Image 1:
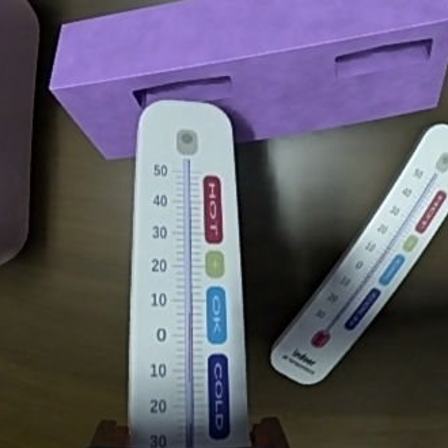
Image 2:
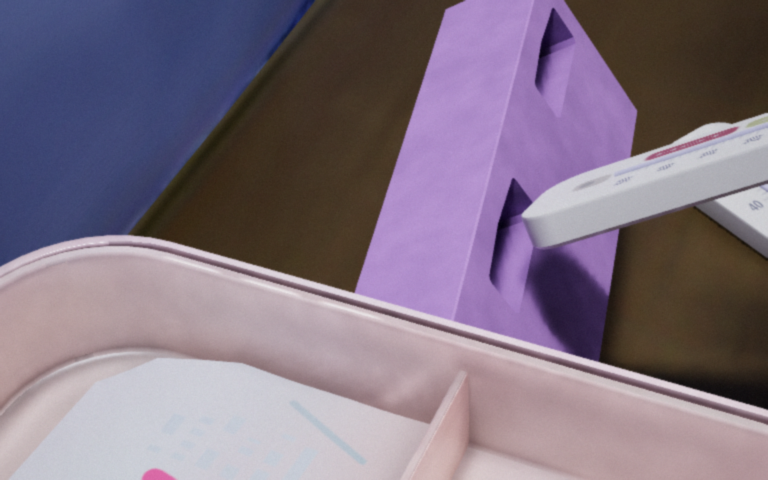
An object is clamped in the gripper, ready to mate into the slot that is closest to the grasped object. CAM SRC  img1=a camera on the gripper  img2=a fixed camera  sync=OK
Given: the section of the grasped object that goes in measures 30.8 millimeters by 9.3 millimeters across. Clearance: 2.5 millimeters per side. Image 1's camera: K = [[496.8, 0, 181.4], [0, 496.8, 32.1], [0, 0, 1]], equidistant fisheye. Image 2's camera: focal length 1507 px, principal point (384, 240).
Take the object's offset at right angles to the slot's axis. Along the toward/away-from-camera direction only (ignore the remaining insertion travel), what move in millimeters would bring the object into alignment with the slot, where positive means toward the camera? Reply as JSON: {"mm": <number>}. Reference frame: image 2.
{"mm": -1}

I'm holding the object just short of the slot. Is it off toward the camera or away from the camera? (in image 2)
It's off toward the camera.

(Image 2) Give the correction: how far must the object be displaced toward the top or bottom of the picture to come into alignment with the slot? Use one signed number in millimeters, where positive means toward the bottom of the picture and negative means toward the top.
+3 mm

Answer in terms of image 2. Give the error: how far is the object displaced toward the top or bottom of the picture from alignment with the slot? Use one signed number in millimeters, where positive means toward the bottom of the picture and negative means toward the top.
-3 mm

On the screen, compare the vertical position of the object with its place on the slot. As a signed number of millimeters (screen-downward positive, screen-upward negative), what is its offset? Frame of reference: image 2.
-3 mm

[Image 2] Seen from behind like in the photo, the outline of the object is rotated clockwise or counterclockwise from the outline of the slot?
clockwise
